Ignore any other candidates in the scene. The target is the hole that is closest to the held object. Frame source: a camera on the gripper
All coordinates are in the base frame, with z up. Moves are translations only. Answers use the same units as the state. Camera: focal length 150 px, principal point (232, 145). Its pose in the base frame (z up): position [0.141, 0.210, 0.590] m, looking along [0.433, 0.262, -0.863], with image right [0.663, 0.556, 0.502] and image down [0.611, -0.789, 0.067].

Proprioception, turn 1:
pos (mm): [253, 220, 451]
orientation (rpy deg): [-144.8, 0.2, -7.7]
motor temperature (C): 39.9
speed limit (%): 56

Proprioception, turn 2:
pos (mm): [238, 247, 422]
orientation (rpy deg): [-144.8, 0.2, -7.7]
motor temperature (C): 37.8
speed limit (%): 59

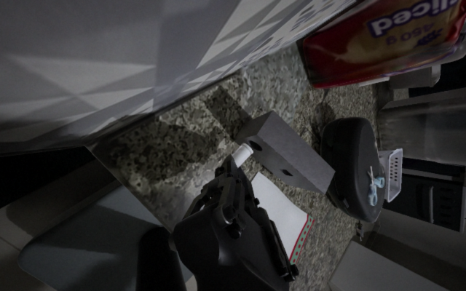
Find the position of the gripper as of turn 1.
[253, 220, 451]
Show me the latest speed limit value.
59%
